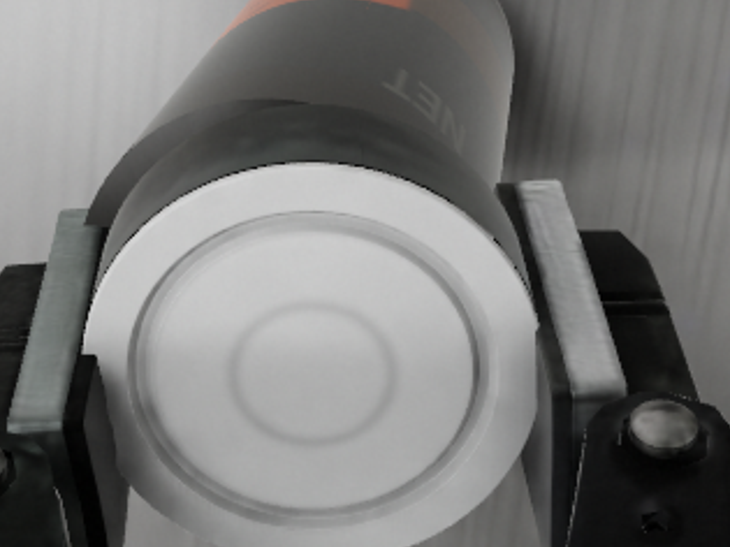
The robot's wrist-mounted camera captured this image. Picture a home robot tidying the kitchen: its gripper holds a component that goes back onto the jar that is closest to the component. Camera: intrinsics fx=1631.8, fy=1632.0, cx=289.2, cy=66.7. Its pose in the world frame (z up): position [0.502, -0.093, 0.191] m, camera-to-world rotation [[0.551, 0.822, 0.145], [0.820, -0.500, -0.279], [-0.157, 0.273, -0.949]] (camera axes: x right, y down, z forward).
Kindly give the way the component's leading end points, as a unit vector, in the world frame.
[-0.17, -0.06, -0.98]
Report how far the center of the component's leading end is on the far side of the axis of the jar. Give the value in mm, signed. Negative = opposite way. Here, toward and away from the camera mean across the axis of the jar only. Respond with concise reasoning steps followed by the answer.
Leading end at (312, 301), jar at (275, 297)
Gap along the axis ≈ 3.8 mm
Pushed straight on, it lands at (317, 285)
Its miss has a component of 26.8 px towards the camera
Scale that way ≈ 9.37 px/mm
Offset = 26.8 / 9.37 = 2.9 mm
So: -2.9
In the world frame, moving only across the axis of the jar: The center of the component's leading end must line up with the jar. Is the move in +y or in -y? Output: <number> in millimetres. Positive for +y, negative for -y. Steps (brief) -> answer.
Move right ≈ -3.4 mm, along [0.80, 0.60, 0.00]
Move away from the camera ≈ 2.9 mm, along [0.60, -0.80, 0.00]
y: -3.4 × 0.6 + 2.9 × -0.8 = -4.4 mm
So: -4.4
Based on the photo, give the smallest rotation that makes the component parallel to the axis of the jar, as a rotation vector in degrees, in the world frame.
[3, -10, 0]
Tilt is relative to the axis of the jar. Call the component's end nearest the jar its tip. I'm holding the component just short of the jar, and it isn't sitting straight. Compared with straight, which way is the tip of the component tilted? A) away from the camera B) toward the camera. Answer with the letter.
B
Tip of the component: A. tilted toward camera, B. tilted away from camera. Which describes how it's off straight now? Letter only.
A
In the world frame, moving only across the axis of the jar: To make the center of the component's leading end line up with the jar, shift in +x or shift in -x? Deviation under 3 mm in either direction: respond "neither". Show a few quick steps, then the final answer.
Move right ≈ -3.4 mm, along [0.80, 0.60, 0.00]
Move away from the camera ≈ 2.9 mm, along [0.60, -0.80, 0.00]
x: -3.4 × 0.8 + 2.9 × 0.6 = -1.0 mm
So: neither
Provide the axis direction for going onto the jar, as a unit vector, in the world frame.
[0.00, 0.00, -1.00]
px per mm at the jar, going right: 10.3
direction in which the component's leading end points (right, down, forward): [0.01, -0.38, 0.93]
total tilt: 10°
